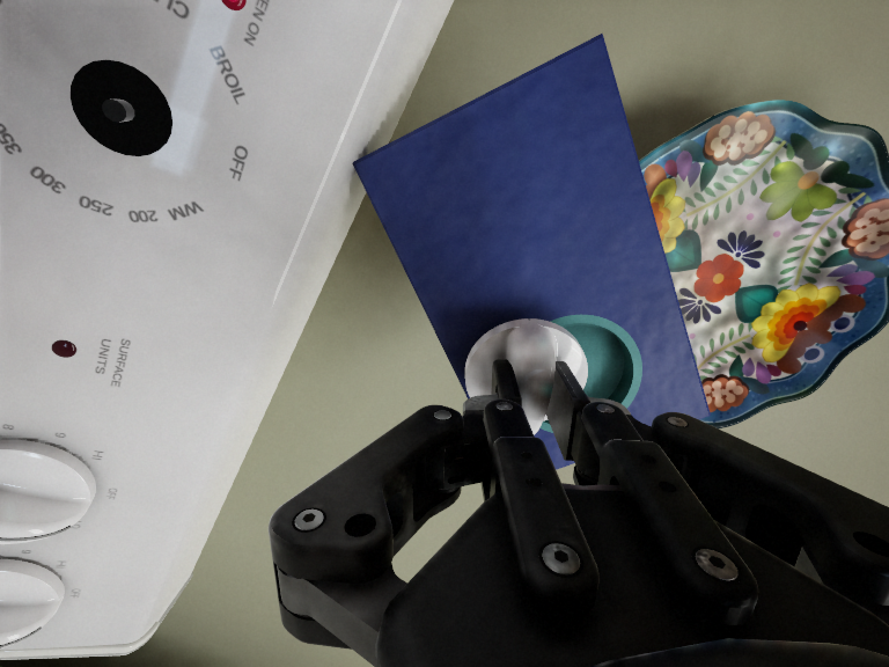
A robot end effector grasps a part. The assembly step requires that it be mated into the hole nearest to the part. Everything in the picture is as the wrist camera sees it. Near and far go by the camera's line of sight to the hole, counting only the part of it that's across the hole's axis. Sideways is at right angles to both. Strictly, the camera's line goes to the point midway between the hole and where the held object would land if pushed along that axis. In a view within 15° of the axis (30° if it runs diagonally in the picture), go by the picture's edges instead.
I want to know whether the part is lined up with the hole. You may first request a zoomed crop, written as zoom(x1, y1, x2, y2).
zoom(340, 180, 700, 540)
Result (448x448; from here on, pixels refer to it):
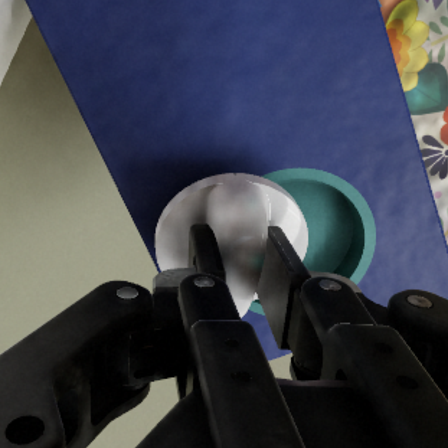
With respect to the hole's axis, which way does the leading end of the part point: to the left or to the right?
Right
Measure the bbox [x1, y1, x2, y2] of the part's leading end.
[155, 173, 303, 294]
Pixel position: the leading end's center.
(228, 238)
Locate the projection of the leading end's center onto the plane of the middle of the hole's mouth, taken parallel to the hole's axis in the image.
(224, 227)
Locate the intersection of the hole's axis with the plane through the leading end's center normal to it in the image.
(299, 258)
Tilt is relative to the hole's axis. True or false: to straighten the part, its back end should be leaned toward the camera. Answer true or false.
true
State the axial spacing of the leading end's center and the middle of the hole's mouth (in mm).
9.2 mm
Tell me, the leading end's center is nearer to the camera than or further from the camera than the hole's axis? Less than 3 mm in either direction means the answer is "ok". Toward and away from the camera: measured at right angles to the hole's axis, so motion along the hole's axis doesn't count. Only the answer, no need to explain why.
Nearer
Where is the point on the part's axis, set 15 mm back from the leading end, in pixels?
(236, 265)
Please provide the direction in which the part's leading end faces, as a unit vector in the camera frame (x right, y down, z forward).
[0.01, -0.50, 0.87]
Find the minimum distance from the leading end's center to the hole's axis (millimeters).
25.8 mm
